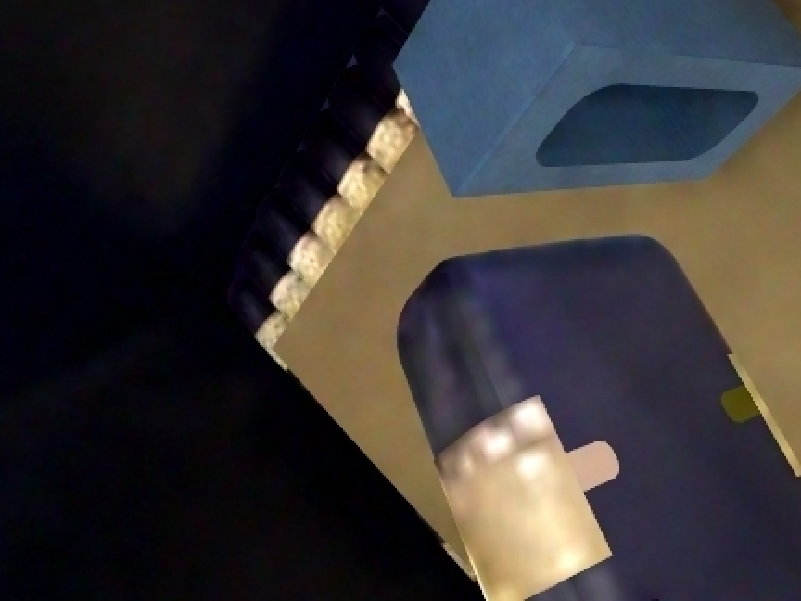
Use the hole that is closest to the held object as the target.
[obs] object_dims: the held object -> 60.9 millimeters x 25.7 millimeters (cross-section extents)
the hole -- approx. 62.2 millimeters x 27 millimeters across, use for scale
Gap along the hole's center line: 20.4 mm
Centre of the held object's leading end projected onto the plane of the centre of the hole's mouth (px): (489, 174)
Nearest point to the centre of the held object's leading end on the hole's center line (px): (701, 200)
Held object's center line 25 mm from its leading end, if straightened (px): (588, 377)

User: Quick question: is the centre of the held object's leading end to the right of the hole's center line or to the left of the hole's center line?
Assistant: Left

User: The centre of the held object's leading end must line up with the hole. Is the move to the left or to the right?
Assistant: Right
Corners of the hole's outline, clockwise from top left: (591, 82), (771, 92), (702, 159), (520, 168)

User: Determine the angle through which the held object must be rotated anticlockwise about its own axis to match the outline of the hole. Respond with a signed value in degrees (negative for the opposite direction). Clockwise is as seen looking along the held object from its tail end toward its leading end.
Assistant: 1
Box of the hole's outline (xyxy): [520, 82, 771, 168]

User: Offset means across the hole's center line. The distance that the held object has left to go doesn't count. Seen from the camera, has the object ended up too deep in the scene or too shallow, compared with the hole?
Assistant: Too shallow

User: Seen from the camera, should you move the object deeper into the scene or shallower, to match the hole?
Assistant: Deeper
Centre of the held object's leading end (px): (530, 259)
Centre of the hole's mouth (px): (655, 127)
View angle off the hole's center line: 66°
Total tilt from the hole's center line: 1°
